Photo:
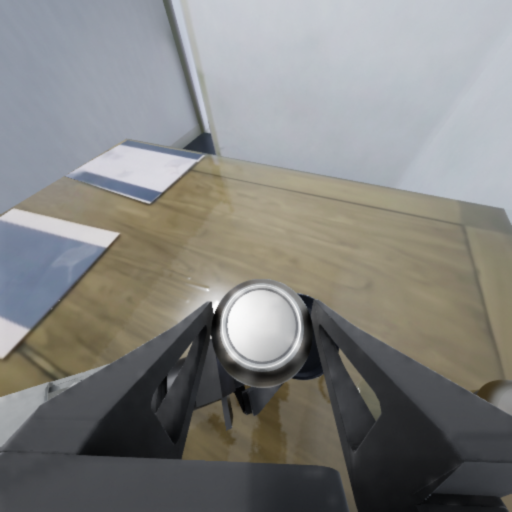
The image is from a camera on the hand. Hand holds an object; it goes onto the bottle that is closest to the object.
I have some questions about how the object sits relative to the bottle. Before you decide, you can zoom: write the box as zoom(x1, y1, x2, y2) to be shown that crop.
zoom(160, 230, 410, 480)
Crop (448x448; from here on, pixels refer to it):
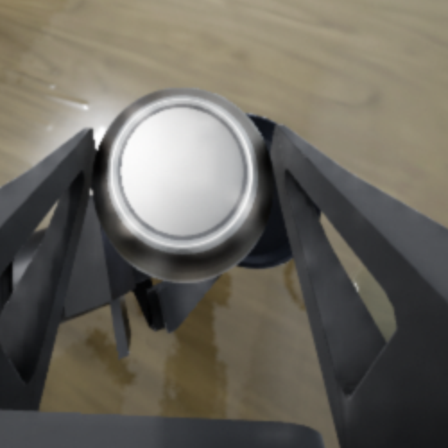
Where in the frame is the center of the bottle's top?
(246, 180)
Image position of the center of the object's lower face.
(182, 172)
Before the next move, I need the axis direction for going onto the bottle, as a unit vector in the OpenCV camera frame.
[0.06, 0.54, 0.84]
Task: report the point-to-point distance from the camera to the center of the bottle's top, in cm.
14.2 cm
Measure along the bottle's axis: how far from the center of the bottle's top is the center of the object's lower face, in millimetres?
Can't tell exactly when looking along the axis: about 7 to 22 mm. A side view would help.
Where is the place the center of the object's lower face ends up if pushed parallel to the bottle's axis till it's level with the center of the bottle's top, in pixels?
(183, 181)
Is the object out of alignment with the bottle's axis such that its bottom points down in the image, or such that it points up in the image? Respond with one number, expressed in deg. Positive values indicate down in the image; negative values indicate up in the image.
1
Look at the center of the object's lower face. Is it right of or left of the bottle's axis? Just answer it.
left
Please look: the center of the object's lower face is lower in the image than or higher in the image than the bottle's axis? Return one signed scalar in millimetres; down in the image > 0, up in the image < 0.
0.0
